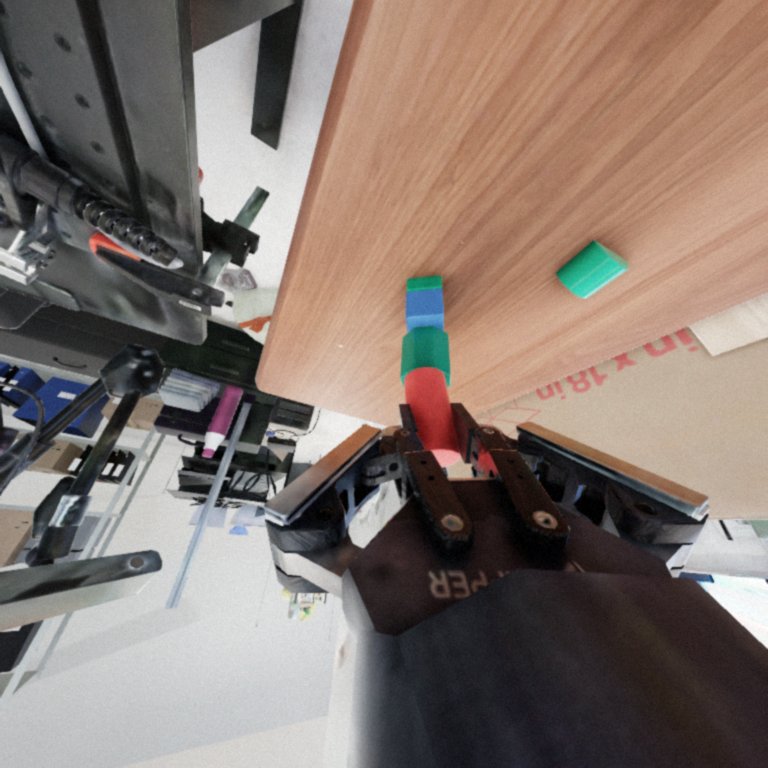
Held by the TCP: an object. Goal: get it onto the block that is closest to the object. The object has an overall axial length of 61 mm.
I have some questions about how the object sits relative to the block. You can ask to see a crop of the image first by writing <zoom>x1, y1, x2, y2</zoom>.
<zoom>340, 320, 500, 480</zoom>
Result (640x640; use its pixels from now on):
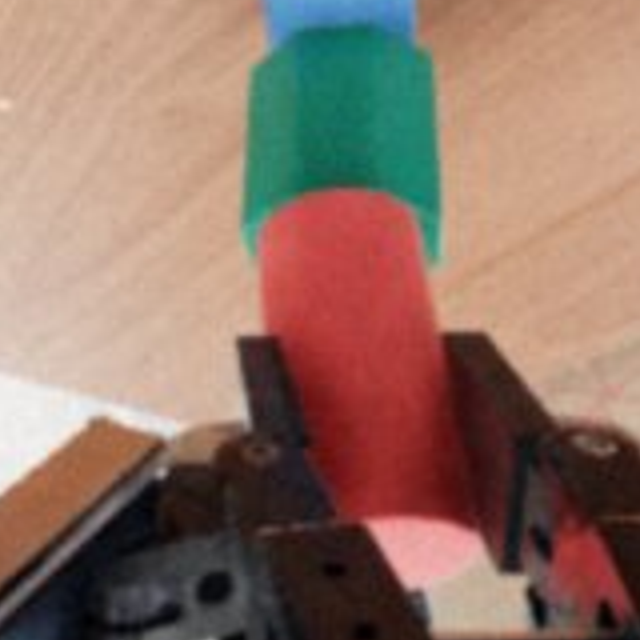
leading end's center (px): (337, 239)
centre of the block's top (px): (342, 248)
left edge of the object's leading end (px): (256, 247)
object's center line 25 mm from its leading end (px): (352, 354)
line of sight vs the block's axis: 59°
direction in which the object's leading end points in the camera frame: [-0.01, -0.79, 0.61]
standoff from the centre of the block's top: 3.3 mm
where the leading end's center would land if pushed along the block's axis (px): (337, 224)
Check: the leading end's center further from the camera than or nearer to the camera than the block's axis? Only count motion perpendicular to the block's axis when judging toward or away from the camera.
nearer
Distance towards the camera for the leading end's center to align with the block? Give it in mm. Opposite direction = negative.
-8.4
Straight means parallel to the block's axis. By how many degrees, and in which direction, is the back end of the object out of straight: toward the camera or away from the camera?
6°, toward the camera
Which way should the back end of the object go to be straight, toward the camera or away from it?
Away from the camera, by 6°.
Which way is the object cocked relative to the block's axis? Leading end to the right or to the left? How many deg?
left, 5°
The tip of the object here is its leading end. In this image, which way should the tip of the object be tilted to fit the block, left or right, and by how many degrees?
Right, 5 degrees
